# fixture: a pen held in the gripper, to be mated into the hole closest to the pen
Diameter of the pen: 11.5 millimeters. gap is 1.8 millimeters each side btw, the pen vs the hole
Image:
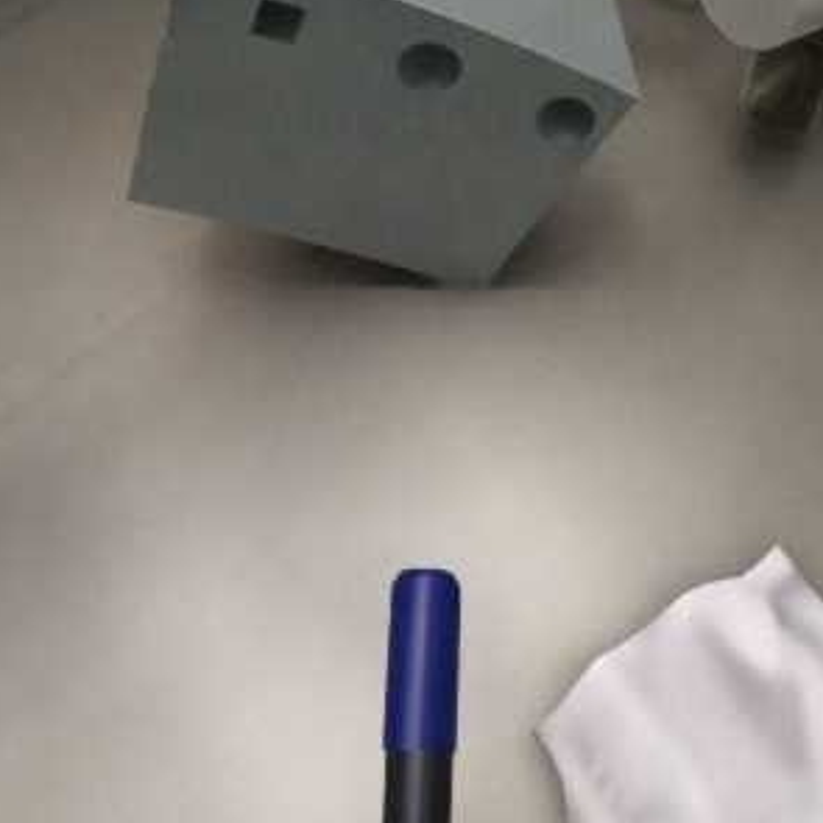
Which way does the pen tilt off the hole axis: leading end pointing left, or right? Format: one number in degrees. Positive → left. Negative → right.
-1

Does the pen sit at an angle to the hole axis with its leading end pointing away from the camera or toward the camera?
toward

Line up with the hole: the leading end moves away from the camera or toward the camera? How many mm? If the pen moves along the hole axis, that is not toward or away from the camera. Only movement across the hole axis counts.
6.8 mm toward

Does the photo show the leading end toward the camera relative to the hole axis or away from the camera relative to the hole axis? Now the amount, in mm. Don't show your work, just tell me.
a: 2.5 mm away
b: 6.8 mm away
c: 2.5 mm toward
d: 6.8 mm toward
b

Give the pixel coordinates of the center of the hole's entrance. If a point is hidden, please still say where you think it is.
(429, 68)

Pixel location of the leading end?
(426, 574)

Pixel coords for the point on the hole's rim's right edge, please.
(461, 69)

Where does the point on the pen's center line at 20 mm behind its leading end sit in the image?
(421, 699)

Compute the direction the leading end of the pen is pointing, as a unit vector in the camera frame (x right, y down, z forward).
[0.04, -0.98, 0.20]

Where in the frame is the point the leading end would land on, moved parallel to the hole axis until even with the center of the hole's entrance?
(438, 90)
